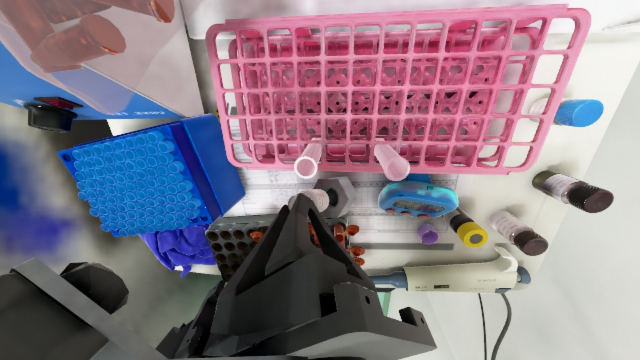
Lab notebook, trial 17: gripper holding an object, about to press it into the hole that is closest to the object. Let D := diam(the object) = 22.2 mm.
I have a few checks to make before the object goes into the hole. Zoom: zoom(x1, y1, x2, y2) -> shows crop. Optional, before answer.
zoom(280, 150, 380, 250)
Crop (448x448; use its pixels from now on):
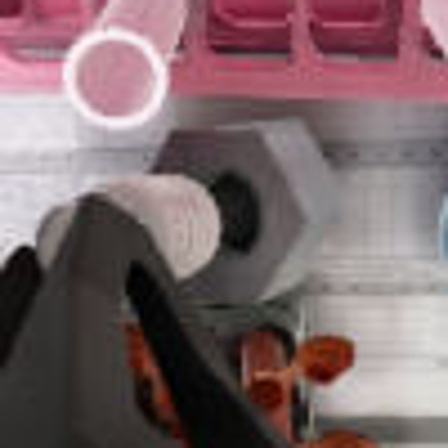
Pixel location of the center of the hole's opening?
(213, 215)
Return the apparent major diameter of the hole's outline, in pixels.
101
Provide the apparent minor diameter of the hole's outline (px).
93
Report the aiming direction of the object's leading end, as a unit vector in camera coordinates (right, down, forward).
[0.45, 0.00, 0.89]
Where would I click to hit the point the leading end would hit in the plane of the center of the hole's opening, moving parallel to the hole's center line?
(198, 220)
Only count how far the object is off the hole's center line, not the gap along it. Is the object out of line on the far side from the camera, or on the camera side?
On the far side from the camera, 4 mm.
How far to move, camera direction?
4 mm toward the camera.
